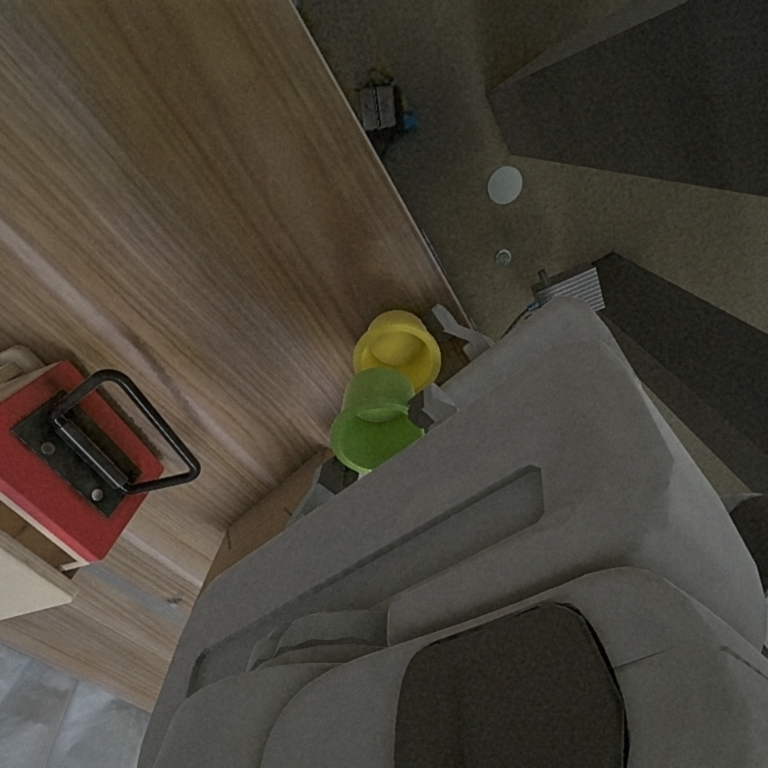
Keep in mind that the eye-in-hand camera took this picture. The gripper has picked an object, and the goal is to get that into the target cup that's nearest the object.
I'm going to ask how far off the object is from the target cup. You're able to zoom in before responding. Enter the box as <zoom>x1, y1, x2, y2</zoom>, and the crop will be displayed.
<zoom>300, 280, 510, 490</zoom>
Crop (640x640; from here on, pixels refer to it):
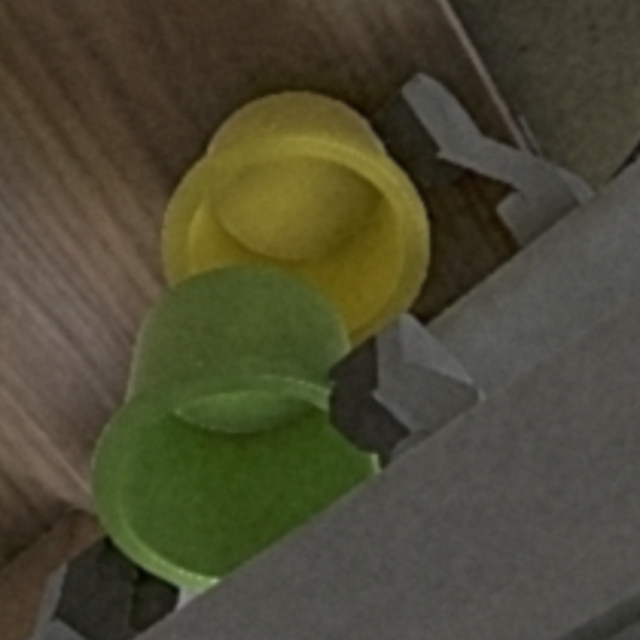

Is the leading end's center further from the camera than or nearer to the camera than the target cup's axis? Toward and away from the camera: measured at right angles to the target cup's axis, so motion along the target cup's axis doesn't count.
further

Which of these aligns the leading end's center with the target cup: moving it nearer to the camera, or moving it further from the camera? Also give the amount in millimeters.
5 mm nearer

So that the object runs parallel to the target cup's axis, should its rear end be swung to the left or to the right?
left

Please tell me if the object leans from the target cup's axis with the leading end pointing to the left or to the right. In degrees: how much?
3° left

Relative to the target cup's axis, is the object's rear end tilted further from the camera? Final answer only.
yes
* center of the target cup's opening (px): (295, 255)
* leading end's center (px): (242, 352)
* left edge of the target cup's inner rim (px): (186, 251)
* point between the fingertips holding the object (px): (250, 468)
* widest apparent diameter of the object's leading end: 212 px
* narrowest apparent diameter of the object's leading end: 168 px
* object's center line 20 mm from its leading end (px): (245, 422)
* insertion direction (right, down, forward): [0.03, -0.53, 0.85]
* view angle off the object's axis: 37°
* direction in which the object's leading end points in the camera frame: [-0.03, -0.58, 0.81]
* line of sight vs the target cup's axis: 29°
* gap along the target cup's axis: 29 mm
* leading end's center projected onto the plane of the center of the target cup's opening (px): (247, 274)
